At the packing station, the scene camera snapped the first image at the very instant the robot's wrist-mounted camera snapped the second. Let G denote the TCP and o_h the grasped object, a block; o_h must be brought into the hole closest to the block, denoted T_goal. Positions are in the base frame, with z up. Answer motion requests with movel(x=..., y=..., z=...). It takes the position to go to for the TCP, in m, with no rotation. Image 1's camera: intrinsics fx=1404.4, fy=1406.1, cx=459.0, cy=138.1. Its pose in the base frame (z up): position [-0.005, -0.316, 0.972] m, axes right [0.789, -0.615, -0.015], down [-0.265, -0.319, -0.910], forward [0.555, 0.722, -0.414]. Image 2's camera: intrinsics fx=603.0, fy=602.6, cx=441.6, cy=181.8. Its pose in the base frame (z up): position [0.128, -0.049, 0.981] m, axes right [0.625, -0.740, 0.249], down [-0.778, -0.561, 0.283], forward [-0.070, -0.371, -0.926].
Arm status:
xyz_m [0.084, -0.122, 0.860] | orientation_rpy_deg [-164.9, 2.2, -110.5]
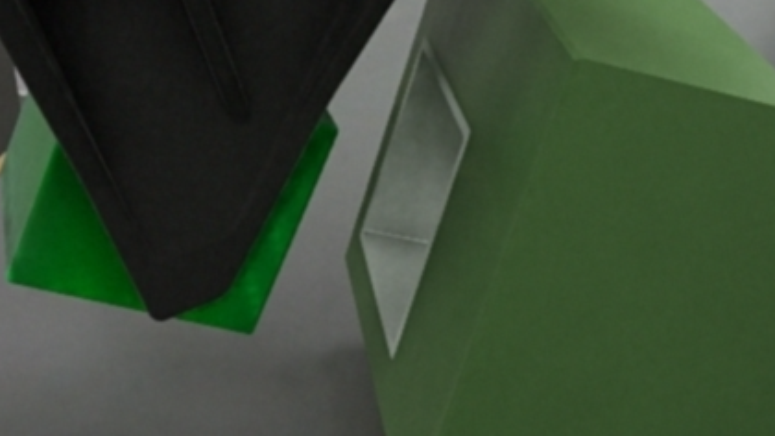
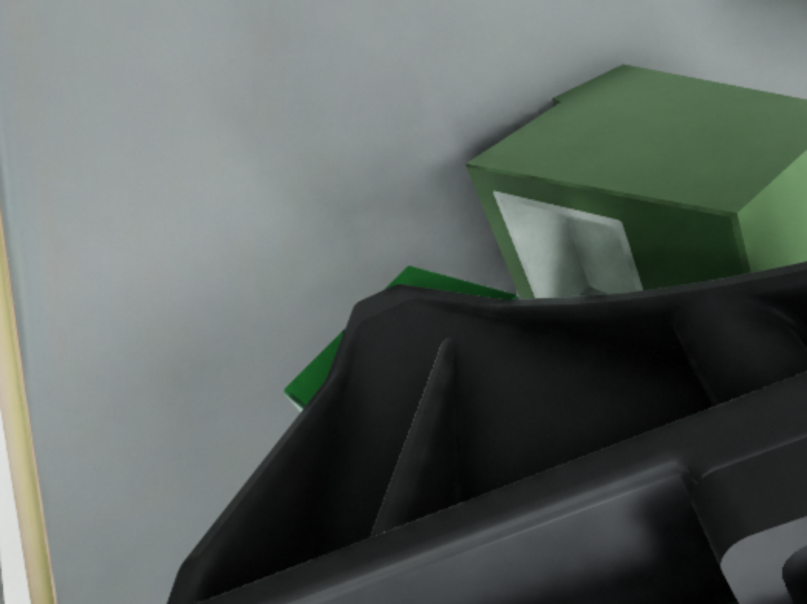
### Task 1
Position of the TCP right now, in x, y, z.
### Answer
[0.084, -0.122, 0.860]
